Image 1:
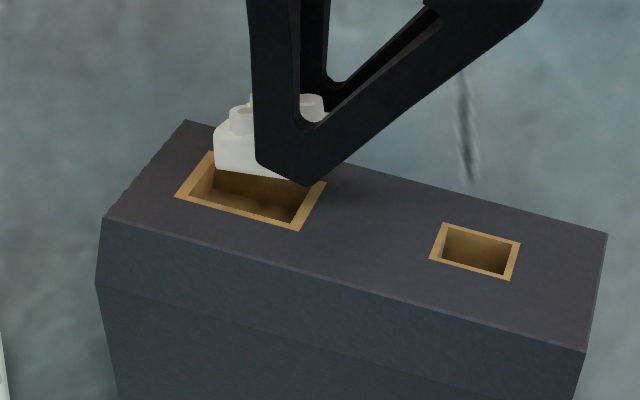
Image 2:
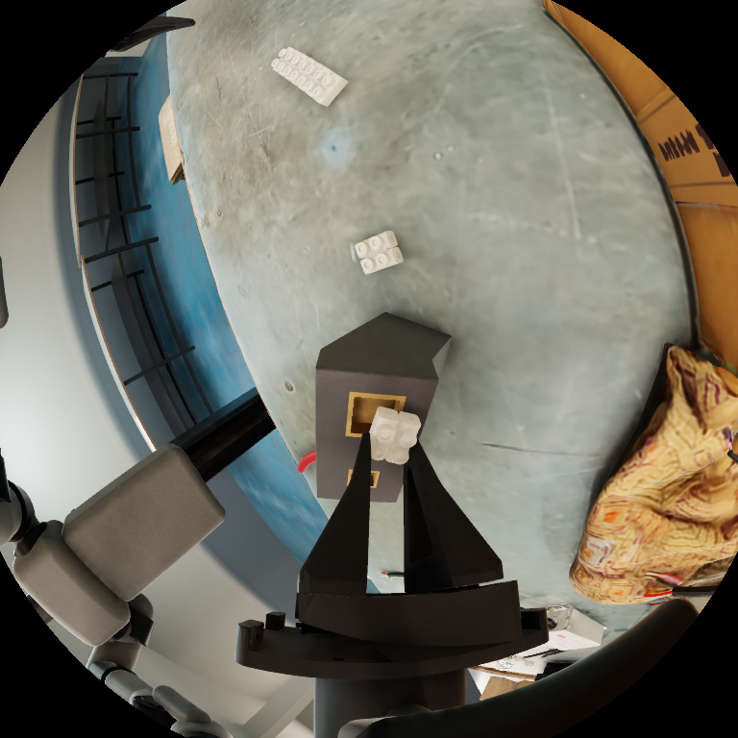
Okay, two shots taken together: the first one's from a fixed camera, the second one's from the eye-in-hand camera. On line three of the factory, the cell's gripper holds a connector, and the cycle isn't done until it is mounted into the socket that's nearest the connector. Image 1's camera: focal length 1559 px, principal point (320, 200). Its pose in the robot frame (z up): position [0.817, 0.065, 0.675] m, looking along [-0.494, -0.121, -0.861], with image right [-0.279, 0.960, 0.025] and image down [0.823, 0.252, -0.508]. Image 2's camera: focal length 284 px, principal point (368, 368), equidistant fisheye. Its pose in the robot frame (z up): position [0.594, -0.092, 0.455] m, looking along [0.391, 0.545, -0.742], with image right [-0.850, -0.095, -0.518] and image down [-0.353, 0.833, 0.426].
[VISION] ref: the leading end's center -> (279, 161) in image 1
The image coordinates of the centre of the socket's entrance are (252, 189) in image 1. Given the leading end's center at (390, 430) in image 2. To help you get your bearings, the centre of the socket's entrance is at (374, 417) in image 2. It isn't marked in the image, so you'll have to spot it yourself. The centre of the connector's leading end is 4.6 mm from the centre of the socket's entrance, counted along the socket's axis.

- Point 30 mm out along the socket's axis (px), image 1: (271, 74)
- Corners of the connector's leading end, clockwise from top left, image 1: (215, 171), (253, 139), (341, 151), (306, 185)
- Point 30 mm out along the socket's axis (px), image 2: (375, 465)
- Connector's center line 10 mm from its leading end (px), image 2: (392, 441)
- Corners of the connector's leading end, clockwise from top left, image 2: (377, 405), (417, 415), (401, 452), (364, 444)
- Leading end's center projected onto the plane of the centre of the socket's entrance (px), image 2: (389, 424)
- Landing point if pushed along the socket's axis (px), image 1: (276, 178)
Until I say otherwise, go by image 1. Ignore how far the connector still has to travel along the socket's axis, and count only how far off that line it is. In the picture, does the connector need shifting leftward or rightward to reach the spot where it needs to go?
It needs shifting leftward.
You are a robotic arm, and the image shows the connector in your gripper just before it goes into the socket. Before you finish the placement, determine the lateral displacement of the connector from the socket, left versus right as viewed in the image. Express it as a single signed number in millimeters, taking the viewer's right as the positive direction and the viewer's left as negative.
+5 mm
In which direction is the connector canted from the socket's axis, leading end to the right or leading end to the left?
Right
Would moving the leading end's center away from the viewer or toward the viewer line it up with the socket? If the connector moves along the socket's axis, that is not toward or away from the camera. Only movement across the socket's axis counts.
Toward
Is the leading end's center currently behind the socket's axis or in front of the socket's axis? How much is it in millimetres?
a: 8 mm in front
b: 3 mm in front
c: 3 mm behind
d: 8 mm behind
d
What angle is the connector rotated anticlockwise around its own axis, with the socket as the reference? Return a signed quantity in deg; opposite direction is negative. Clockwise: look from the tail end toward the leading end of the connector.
-10
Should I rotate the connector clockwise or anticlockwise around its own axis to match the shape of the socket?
Anticlockwise
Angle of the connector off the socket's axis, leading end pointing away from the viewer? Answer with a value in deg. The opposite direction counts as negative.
-3
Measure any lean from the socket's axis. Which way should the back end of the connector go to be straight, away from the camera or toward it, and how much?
Toward the camera, 3 degrees.
